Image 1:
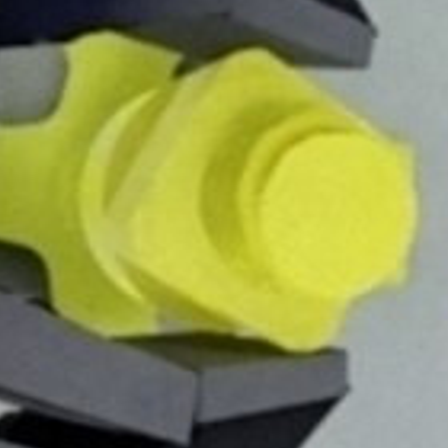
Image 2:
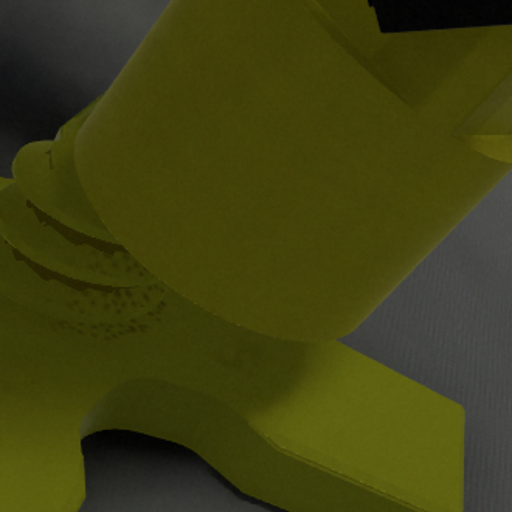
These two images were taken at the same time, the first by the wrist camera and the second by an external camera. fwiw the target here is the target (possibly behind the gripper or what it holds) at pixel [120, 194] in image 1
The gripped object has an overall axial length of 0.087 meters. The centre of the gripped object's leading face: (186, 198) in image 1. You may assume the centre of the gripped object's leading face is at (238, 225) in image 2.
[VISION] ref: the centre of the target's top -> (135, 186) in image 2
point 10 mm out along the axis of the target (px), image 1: (122, 194)
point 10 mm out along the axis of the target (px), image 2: (169, 126)
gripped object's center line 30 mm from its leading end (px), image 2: (377, 62)
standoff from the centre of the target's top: 2.4 mm
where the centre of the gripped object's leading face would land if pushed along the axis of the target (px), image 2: (230, 237)
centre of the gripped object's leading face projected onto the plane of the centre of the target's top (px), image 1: (185, 198)

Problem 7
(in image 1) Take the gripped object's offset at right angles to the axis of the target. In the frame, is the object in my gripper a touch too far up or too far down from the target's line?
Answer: down

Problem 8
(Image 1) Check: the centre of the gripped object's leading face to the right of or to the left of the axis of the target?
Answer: right

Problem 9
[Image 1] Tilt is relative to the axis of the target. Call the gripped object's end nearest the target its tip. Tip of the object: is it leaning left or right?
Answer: Left.

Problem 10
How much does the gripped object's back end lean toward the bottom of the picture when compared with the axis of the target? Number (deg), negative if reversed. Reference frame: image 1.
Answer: 0

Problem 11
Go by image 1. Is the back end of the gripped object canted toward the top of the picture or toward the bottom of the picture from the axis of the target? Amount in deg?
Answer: 0°
